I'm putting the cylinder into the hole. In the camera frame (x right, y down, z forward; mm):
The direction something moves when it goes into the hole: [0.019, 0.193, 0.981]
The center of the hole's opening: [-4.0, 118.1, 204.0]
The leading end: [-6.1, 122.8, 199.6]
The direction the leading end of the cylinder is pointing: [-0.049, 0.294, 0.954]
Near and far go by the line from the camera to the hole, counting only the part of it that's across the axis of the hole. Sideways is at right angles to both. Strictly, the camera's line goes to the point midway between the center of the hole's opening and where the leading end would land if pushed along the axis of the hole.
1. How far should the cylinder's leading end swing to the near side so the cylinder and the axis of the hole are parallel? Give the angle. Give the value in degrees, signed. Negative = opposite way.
6
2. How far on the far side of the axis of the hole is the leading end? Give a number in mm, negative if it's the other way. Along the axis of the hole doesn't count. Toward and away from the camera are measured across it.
6
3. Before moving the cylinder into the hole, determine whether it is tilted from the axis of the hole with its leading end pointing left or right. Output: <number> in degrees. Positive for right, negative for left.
-3
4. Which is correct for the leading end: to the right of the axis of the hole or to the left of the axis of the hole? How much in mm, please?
Left, 1 mm
